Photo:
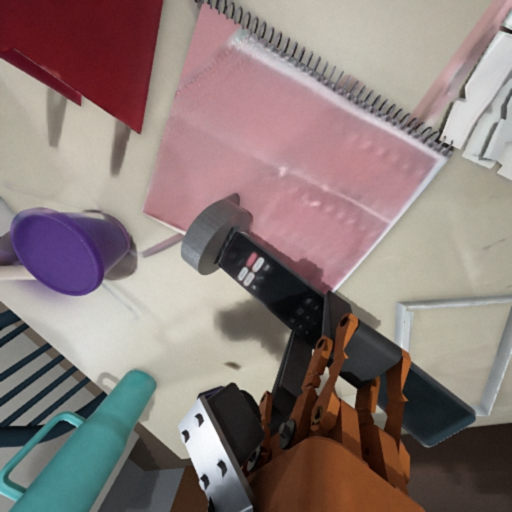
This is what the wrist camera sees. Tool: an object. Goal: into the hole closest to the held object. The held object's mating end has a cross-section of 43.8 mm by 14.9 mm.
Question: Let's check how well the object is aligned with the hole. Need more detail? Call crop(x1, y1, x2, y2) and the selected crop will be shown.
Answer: crop(200, 200, 350, 350)
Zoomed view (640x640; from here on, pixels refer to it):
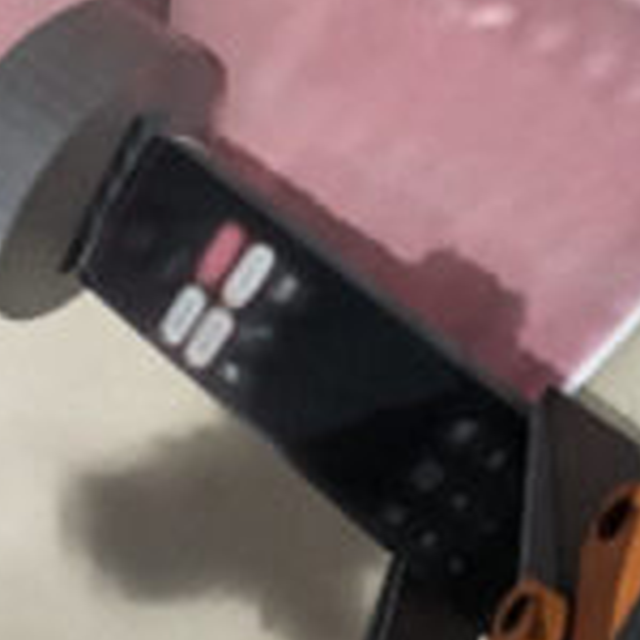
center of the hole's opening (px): (114, 193)
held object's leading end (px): (125, 201)
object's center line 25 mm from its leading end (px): (201, 264)
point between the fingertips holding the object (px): (506, 508)
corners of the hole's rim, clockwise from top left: (133, 114), (175, 105), (97, 258), (53, 278)
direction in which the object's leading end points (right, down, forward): [-0.75, -0.60, 0.27]
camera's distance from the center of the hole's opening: 21.5 cm
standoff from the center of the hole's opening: 3.9 mm
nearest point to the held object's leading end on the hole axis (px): (125, 202)
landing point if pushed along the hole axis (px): (113, 192)
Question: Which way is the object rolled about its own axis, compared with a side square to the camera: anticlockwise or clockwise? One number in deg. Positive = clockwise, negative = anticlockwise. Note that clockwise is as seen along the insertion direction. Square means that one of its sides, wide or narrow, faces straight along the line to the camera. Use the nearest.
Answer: -24.6
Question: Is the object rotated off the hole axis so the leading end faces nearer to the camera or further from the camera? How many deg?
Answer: 3.2° further
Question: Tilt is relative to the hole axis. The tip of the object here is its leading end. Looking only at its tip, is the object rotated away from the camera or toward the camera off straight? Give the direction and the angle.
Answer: Away from the camera, 3.2°
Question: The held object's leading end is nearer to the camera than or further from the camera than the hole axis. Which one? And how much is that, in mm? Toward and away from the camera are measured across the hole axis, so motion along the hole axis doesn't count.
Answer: Unclear from this view: probably between 3.0 mm nearer and 10.0 mm further. I'd look again from closer, or from another side.
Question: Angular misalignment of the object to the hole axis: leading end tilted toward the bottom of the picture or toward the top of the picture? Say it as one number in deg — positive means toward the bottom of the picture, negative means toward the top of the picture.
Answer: -2.2
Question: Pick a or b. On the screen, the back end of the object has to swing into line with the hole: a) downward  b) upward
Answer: b
